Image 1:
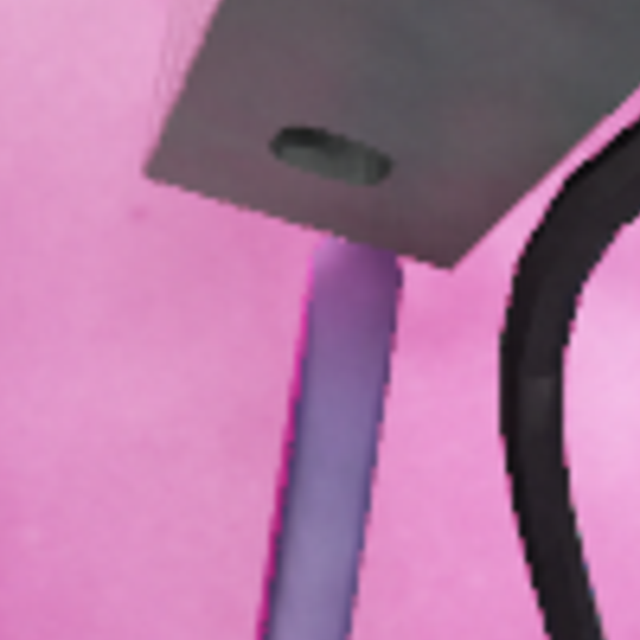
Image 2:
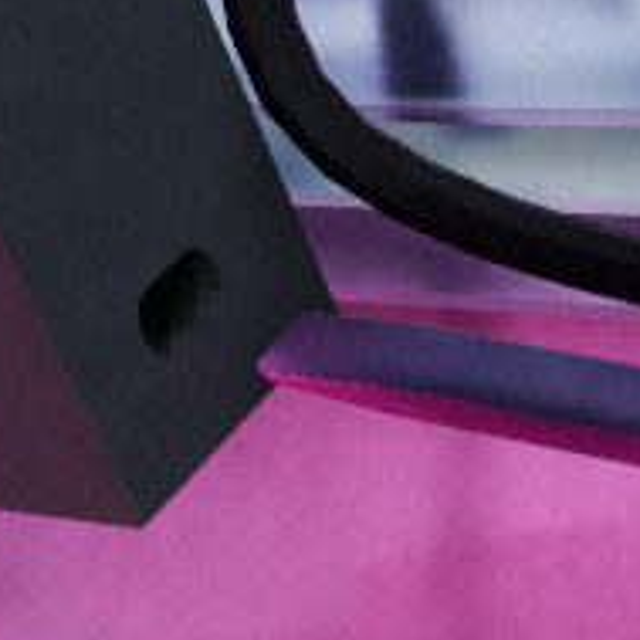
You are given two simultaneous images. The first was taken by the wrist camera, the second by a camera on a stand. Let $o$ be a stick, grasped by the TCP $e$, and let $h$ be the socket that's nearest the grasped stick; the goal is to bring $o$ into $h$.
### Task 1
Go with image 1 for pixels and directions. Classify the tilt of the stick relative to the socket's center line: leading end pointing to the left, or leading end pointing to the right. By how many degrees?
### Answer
1° left

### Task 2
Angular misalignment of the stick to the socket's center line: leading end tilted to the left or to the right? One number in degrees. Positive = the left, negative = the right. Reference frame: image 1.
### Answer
1

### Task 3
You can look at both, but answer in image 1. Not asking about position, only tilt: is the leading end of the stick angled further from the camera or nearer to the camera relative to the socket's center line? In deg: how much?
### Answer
12° nearer

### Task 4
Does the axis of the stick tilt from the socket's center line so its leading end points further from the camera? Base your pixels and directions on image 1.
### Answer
no

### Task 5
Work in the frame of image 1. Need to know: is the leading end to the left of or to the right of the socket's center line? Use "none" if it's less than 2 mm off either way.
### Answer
right

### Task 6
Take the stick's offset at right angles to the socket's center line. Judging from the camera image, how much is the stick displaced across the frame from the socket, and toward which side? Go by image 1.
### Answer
3.0 mm toward the right

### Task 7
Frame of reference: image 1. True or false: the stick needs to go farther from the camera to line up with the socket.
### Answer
False
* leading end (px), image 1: [360, 245]
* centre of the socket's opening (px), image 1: [331, 156]
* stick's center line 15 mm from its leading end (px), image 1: [330, 452]
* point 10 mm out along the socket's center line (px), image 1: [308, 297]
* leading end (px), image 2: [277, 343]
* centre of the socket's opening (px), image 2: [180, 303]
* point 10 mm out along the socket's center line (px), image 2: [290, 310]
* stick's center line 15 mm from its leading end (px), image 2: [461, 380]
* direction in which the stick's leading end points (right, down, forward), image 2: [-0.90, -0.19, 0.39]
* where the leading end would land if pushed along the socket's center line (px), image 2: [256, 342]
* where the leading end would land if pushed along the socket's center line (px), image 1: [364, 219]
